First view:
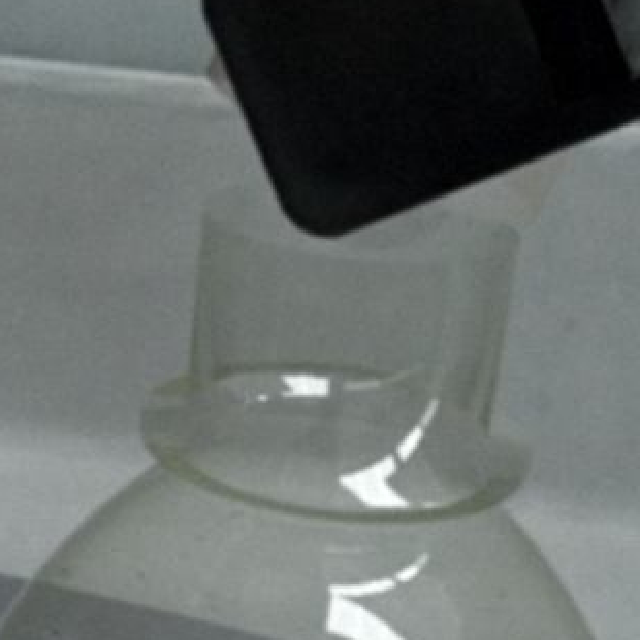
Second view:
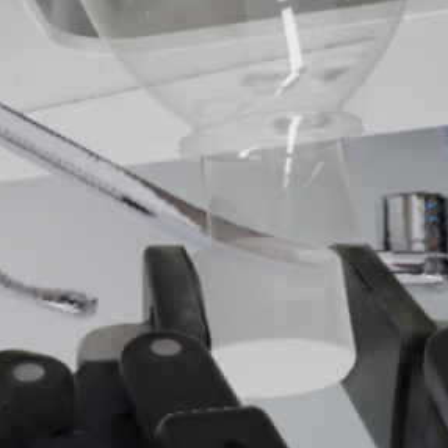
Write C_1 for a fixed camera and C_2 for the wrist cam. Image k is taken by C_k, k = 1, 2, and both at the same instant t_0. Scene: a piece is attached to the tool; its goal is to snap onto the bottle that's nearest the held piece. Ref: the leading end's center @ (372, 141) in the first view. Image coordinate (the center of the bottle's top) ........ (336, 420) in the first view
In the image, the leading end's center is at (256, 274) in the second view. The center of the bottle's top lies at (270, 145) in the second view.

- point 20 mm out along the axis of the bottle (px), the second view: (285, 255)
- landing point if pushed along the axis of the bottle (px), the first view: (341, 399)
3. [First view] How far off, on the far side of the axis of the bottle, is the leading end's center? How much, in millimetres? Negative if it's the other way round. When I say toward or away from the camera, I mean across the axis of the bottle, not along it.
+5.3
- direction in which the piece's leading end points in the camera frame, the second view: [-0.01, -0.85, 0.52]
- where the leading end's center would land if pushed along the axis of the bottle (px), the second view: (240, 149)
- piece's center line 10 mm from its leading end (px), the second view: (262, 328)
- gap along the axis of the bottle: 22.7 mm
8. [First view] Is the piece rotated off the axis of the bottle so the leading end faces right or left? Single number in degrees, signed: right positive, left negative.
-18
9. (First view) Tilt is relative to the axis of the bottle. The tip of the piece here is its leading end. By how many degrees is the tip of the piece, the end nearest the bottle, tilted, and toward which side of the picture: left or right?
18° to the left
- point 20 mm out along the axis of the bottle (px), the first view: (363, 187)
